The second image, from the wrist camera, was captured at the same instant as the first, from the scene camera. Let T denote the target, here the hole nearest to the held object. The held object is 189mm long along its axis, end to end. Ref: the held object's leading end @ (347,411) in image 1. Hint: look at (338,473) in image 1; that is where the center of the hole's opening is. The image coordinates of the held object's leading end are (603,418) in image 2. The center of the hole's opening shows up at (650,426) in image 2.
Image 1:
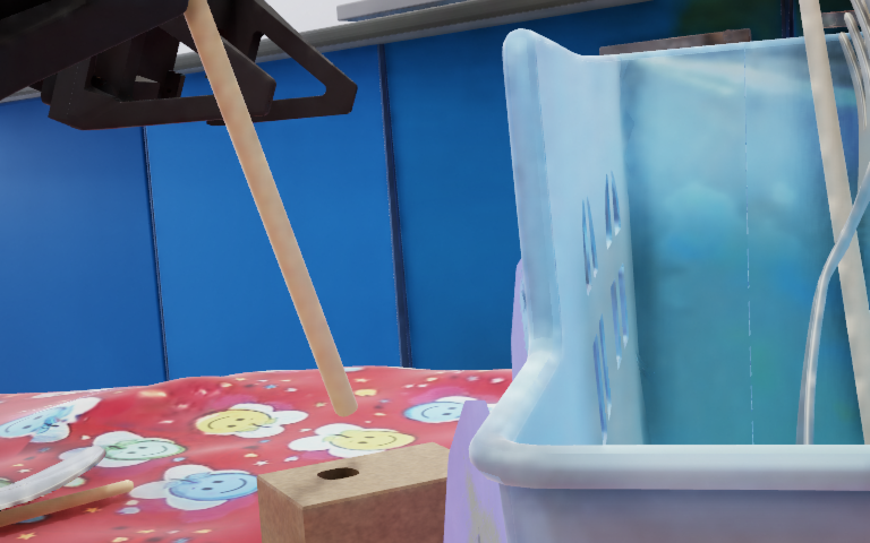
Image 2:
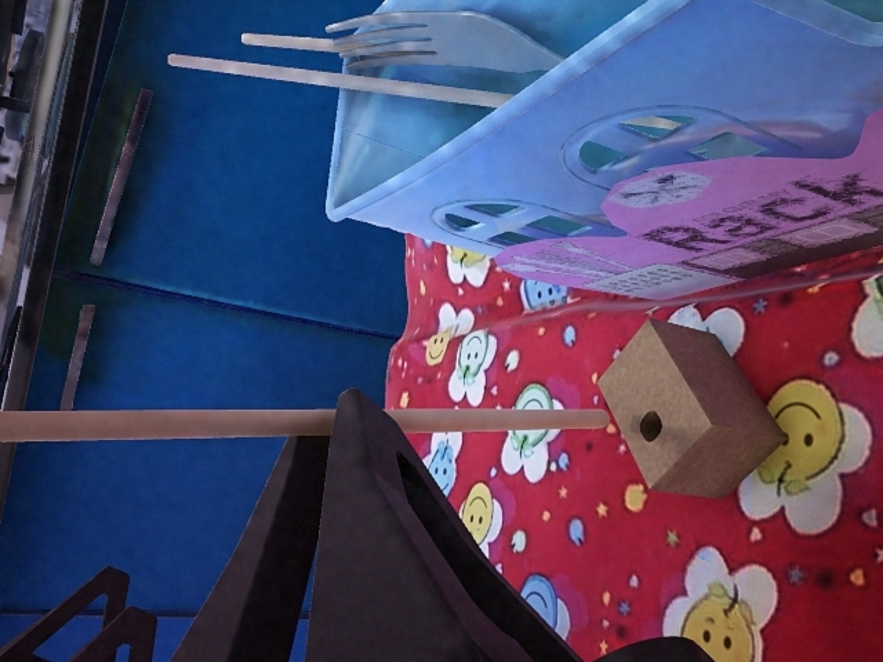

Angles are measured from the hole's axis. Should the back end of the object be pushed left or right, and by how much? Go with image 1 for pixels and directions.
Right, 14°

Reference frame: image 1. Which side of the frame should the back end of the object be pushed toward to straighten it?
Right

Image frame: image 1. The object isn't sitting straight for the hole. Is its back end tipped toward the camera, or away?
Toward

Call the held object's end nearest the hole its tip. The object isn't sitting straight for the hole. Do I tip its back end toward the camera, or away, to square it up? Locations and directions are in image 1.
Away

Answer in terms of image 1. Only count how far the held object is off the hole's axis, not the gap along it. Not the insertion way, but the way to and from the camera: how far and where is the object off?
6 mm too far from the camera

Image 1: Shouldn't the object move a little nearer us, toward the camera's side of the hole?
Yes

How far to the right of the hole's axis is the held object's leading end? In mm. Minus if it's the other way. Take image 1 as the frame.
3

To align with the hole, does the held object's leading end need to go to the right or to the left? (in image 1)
left
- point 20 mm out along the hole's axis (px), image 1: (330,377)
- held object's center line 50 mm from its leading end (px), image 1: (266,197)
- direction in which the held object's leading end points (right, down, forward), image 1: [0.28, 0.87, 0.41]
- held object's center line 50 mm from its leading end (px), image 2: (496,420)
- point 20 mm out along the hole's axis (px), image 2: (594,416)
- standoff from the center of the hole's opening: 11 mm
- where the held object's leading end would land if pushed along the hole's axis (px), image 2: (634,423)
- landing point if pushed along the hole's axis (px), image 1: (351,464)
